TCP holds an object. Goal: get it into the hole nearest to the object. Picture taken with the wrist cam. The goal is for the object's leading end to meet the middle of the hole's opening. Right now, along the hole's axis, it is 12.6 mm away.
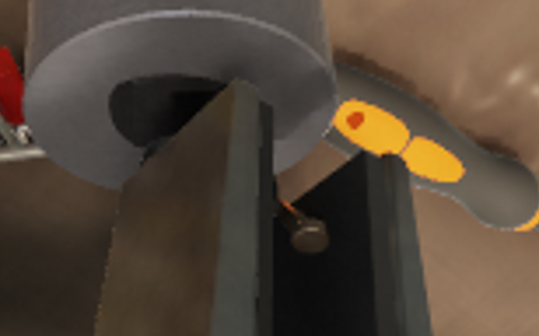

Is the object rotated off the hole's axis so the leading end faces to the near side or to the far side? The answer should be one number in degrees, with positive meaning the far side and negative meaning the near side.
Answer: 10.6
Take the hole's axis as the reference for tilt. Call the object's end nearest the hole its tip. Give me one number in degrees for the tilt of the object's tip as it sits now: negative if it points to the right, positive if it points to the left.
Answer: -3.8°
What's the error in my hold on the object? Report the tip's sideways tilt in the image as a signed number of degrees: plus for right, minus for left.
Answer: 3.8°
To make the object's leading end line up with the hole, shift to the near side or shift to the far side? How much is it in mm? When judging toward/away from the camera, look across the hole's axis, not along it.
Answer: 0 mm
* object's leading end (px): (209, 182)
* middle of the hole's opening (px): (179, 116)
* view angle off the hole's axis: 54.5 degrees
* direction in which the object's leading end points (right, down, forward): [0.08, -0.66, 0.75]
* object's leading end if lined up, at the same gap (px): (182, 182)
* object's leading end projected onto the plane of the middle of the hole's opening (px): (205, 116)
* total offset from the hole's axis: 4 mm
